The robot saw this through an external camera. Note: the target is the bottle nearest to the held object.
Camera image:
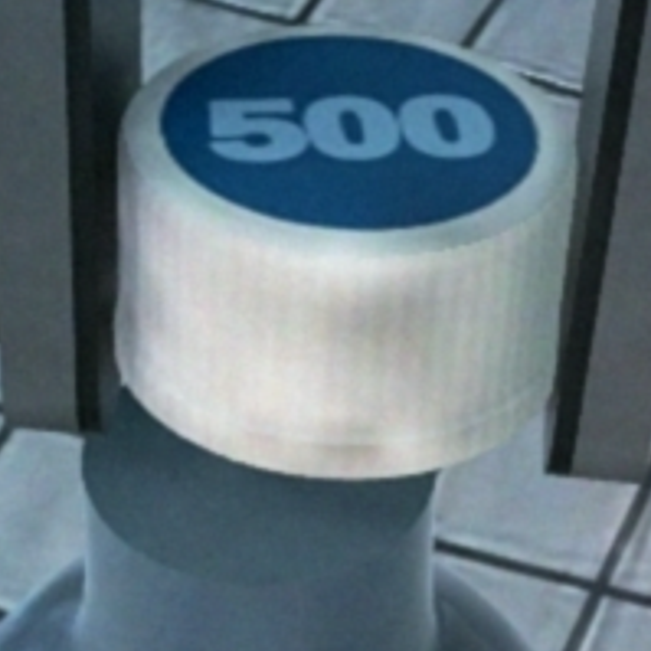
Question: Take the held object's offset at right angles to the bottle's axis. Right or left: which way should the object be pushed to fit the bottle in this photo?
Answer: It should be pushed to the left.
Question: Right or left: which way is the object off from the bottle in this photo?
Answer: It's off to the right.
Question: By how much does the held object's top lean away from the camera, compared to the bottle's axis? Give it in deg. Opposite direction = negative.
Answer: 5
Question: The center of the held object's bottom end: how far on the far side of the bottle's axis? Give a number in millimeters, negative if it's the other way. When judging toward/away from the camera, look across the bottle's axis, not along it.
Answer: 5
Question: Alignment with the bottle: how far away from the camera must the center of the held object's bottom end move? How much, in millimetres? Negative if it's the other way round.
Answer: -5
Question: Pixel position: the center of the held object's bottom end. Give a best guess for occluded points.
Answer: (337, 344)
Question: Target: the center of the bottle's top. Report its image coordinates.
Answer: (259, 458)
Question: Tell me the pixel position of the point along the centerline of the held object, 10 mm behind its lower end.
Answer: (344, 220)
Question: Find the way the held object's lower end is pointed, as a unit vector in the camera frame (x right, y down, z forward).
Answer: [-0.06, 0.73, 0.68]
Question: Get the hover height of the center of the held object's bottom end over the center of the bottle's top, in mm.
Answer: 6
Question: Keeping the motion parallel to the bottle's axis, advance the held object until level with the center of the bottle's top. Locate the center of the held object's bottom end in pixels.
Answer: (335, 411)
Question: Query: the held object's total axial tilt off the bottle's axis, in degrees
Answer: 6
